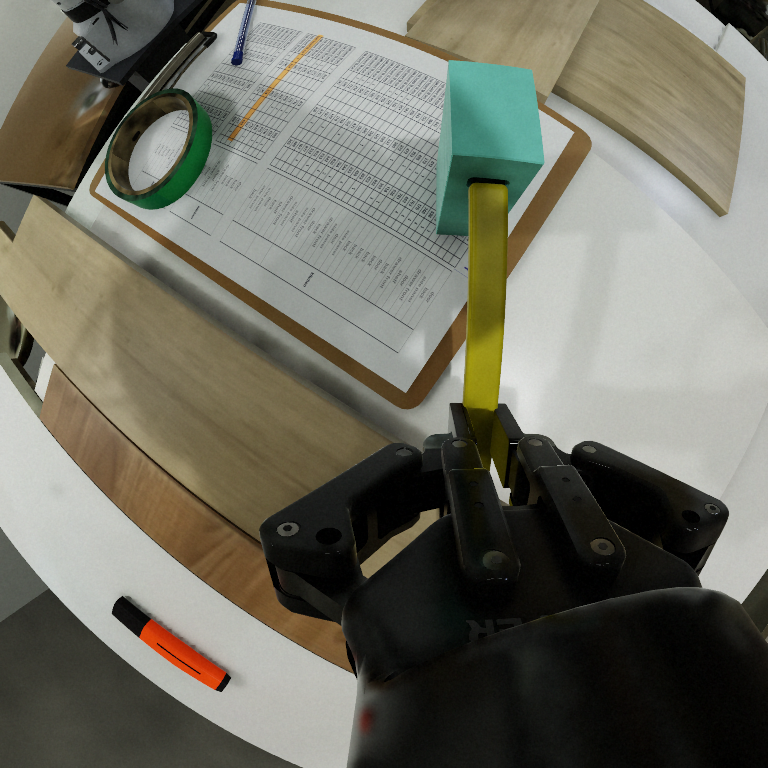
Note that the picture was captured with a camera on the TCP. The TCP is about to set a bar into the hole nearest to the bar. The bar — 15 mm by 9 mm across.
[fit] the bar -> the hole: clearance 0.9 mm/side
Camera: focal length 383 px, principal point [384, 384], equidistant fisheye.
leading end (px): [487, 184]
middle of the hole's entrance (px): [487, 184]
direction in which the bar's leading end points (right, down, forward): [-0.01, -0.94, -0.34]
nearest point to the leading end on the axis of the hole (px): [487, 186]
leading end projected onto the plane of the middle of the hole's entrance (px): [487, 181]

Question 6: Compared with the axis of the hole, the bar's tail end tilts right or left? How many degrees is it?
left, 1 deg

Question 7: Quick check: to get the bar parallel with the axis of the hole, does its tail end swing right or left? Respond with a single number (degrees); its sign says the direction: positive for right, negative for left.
1

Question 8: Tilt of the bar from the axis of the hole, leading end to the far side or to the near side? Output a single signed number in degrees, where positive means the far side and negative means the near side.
-14

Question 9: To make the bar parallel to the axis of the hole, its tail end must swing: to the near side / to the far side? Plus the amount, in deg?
near side, 14 deg

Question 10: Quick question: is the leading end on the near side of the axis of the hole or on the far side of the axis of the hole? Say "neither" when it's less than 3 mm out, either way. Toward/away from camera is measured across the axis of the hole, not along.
neither

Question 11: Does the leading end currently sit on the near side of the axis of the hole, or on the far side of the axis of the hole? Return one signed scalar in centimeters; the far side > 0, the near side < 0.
-0.2

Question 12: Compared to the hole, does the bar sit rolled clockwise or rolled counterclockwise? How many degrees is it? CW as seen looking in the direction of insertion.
0 deg
